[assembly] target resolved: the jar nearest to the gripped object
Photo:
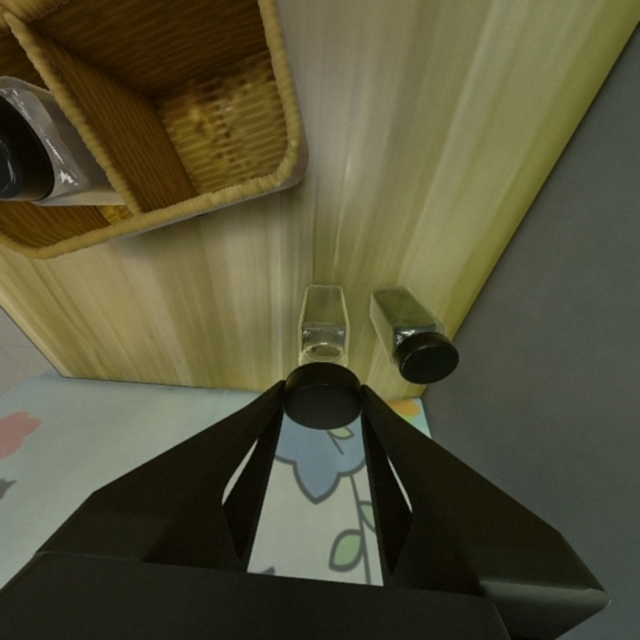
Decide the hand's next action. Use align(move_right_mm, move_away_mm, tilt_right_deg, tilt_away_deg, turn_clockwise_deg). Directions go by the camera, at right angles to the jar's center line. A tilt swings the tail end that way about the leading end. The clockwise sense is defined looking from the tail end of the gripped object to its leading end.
align(0.2, 9.9, 1, -1, 0)
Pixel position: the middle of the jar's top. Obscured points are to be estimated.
[323, 362]
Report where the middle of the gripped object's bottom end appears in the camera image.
[322, 388]
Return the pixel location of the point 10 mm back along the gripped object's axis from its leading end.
[322, 404]
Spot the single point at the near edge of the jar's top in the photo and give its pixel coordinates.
[323, 342]
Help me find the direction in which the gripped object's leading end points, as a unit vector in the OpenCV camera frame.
[0.04, -0.54, 0.84]
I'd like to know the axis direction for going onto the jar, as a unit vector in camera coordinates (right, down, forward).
[0.02, -0.52, 0.85]
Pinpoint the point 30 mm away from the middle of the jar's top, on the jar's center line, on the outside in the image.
[322, 397]
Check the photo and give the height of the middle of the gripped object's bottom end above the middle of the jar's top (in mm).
31.6
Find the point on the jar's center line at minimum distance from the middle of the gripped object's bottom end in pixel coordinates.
[322, 399]
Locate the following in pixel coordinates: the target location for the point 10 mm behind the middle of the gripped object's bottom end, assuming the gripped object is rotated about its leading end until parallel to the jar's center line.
[322, 404]
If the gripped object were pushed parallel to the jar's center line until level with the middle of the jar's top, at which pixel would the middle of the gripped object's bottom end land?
[323, 352]
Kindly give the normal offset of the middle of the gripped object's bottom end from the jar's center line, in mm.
9.9
